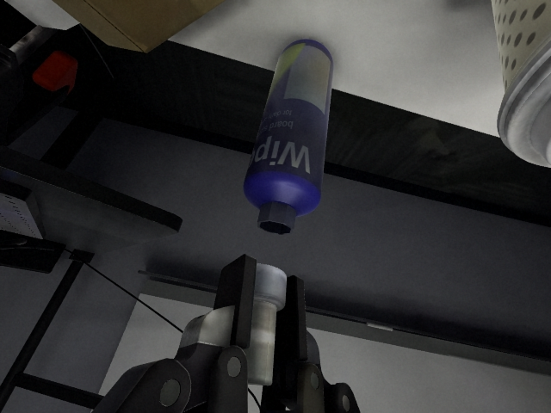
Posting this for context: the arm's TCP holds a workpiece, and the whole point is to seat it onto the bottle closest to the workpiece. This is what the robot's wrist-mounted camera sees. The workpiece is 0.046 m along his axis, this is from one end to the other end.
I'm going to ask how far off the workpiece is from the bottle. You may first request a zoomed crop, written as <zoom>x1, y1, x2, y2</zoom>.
<zoom>140, 153, 400, 413</zoom>
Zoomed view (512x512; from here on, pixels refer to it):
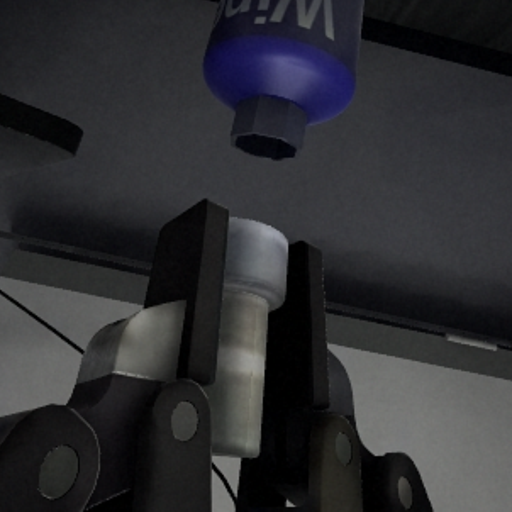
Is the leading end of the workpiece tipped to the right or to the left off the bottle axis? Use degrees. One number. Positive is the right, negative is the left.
-5
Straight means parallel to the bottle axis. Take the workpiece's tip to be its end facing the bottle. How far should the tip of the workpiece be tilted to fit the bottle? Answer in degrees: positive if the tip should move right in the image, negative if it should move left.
+5°
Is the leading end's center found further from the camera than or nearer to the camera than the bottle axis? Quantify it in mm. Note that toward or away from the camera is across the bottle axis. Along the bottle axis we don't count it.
nearer, 2.2 mm
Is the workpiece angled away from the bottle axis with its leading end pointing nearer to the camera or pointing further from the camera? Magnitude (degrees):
further, 16 deg
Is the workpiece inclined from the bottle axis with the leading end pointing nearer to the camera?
no
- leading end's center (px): (235, 241)
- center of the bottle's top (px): (265, 147)
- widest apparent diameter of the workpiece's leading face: 105 px
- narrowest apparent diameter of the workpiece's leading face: 44 px
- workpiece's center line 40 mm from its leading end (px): (215, 420)
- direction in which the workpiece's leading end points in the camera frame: [0.06, -0.75, 0.65]
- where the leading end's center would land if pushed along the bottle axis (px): (255, 143)
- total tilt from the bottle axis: 17 deg
